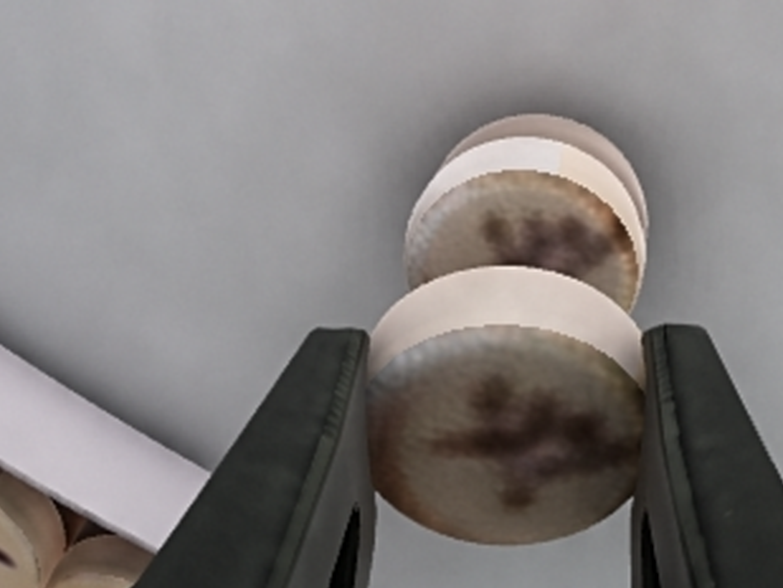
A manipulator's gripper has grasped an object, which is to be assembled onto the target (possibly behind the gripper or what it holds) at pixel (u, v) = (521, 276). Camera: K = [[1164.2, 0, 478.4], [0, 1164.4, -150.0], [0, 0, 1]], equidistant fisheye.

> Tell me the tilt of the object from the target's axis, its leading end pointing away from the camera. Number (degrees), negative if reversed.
-3.4
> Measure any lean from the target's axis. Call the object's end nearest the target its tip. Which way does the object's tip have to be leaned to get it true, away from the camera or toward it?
Away
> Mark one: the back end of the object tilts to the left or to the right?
right
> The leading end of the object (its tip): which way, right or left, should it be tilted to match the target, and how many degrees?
Right, 3.6°
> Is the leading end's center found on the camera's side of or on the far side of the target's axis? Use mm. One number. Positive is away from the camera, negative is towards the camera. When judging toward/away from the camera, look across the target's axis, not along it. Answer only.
-2
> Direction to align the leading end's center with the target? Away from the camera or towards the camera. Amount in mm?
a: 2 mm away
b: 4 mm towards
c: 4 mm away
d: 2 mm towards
a
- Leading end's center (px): (507, 378)
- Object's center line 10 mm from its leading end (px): (504, 448)
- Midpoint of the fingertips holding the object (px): (507, 367)
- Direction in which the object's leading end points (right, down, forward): [0.05, -0.20, 0.98]
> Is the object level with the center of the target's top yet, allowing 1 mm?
No
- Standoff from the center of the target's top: 23 mm
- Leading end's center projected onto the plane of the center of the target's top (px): (524, 263)
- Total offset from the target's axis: 2 mm
